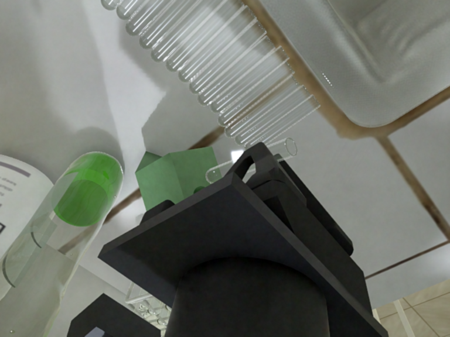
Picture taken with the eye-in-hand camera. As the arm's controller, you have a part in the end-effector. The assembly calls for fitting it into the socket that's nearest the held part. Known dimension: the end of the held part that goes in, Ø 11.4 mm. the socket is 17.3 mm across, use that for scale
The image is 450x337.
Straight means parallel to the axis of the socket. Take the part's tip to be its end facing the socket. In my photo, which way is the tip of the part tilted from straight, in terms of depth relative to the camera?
Toward the camera
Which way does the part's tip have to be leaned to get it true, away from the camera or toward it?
Away
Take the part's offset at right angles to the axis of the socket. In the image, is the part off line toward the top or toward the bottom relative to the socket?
Toward the top
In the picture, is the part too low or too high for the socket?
It's too high in the picture.
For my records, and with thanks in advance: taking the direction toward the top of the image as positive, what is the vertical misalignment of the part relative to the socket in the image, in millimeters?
+11.7 mm
